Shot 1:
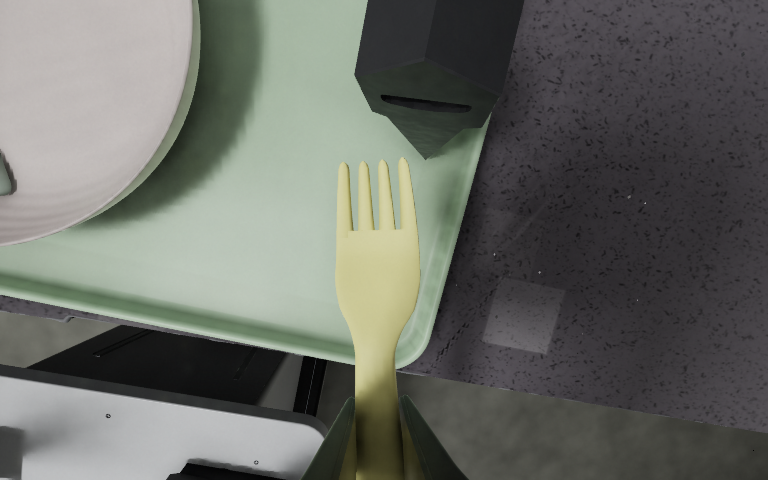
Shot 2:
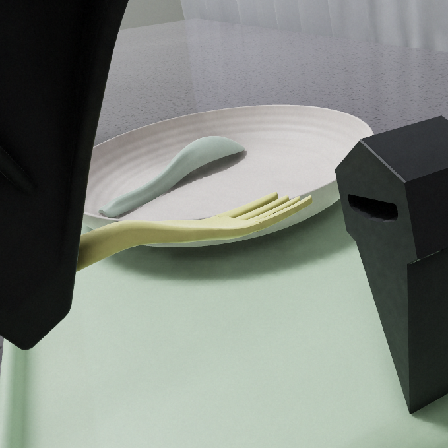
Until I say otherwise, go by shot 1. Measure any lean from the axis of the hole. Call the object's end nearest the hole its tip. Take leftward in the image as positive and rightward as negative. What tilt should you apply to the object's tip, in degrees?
-14°
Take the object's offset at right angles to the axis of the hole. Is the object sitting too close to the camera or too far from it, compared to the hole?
Too close
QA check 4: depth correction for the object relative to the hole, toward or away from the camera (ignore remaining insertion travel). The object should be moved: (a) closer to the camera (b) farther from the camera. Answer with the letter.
b
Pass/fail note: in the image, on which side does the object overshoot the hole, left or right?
Left
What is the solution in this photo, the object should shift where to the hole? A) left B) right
B
